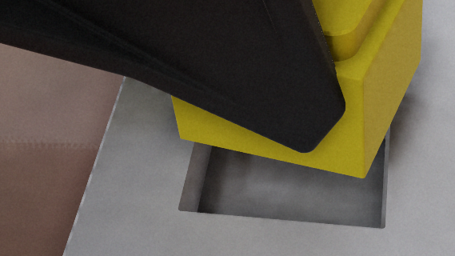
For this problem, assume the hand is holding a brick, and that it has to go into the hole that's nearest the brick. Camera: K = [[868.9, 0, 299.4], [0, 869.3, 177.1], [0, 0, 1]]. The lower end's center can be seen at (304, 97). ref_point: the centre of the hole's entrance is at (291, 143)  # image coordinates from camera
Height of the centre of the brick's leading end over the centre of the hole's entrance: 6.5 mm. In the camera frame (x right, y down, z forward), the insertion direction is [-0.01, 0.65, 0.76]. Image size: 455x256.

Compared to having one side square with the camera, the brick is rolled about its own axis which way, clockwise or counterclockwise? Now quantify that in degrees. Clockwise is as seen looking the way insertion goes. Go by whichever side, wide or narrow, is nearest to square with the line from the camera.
clockwise, 24°
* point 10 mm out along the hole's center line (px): (292, 101)
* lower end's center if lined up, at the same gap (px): (292, 116)
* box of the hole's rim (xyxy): [177, 70, 392, 228]
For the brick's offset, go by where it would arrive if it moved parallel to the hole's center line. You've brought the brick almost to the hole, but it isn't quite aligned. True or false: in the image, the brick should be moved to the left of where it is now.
True
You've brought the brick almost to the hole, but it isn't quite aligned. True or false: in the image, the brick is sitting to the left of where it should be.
False
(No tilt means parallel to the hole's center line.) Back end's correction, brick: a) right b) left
a
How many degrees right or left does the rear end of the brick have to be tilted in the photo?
4° right.
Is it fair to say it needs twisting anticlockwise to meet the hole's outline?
Yes
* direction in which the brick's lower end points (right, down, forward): [0.07, 0.72, 0.69]
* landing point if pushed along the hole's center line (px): (304, 124)
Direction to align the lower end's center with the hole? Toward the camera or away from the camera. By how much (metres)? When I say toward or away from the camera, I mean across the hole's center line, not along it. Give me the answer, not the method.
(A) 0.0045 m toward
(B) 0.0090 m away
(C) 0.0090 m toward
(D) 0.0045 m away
A
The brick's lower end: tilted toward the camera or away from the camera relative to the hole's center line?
toward
